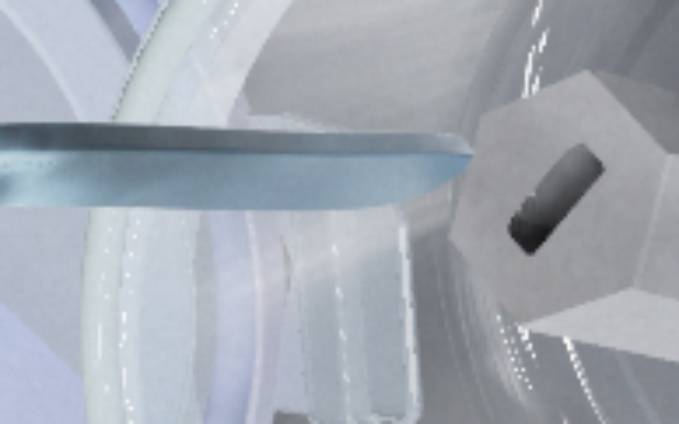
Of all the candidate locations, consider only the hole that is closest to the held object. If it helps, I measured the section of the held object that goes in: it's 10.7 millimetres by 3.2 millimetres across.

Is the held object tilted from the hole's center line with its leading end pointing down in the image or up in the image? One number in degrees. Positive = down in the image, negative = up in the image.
-5
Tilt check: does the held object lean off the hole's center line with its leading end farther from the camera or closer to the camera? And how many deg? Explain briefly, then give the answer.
If it were straight, the held object would be seen about 42° from end-on
It's seen about 22° from end-on
Its tail end leans 42 - 22 = 20° closer to the camera, so its leading end points farther from the camera
Final answer: 20° farther
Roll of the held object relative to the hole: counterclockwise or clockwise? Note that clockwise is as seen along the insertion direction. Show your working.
Across its leading end, its midline runs from (437, 158) to (450, 181)
Matched to the hole, that would run from (434, 161) to (453, 178)
So it's rolled about 16° clockwise
Final answer: Clockwise
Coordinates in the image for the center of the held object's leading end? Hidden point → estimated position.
(443, 169)
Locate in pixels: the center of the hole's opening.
(553, 197)
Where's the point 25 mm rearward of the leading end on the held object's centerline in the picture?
(335, 166)
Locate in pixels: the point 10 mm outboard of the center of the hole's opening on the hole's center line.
(489, 181)
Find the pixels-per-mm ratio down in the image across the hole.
9.6
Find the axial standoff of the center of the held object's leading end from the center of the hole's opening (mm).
17.3
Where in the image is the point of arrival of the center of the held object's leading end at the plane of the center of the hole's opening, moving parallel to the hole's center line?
(556, 198)
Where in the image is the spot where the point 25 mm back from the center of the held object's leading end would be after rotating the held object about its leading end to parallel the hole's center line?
(266, 125)
